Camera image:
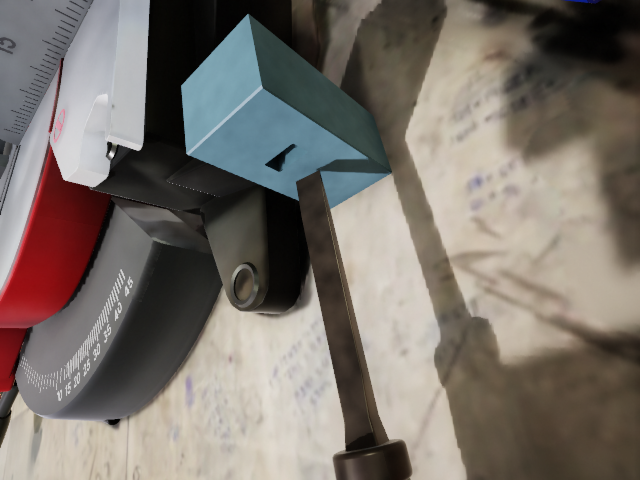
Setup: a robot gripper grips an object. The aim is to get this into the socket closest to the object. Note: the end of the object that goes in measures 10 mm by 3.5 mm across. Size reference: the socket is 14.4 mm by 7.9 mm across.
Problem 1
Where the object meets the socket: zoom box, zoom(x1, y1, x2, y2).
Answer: zoom(250, 130, 370, 250)
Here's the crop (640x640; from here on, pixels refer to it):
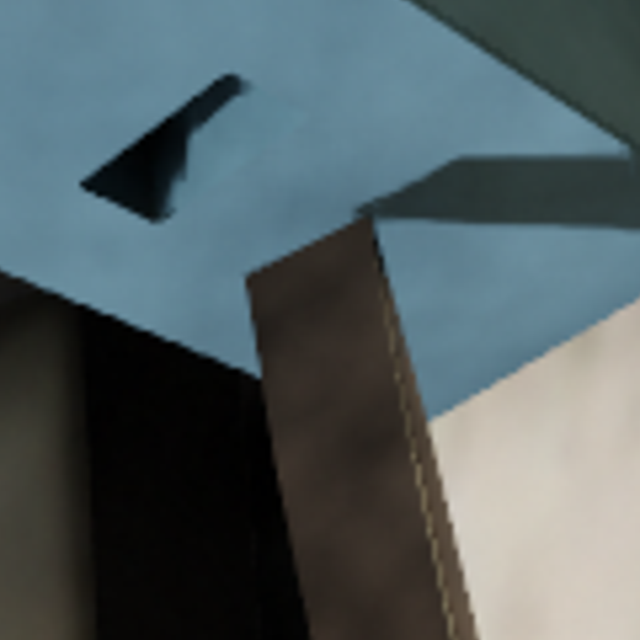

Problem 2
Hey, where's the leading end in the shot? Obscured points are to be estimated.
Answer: (307, 247)

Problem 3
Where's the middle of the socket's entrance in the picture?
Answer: (192, 151)

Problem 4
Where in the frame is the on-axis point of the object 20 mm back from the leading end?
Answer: (365, 504)

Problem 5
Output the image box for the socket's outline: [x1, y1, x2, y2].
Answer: [75, 70, 310, 225]

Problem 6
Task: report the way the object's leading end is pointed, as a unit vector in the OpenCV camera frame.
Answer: [-0.20, -0.89, 0.40]

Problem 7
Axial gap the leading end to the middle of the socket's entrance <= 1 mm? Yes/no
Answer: No

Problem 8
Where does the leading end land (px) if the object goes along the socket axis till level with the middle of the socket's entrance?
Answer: (293, 183)

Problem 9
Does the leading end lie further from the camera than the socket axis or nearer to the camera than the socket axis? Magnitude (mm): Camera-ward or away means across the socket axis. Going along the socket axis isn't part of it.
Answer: Further, 5.9 mm

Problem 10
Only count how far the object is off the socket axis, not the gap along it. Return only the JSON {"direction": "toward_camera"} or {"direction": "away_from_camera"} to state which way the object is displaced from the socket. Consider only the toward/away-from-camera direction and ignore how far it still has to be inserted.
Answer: {"direction": "away_from_camera"}

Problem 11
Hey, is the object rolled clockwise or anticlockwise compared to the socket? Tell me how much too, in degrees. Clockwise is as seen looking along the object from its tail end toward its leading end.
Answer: Clockwise, 12°
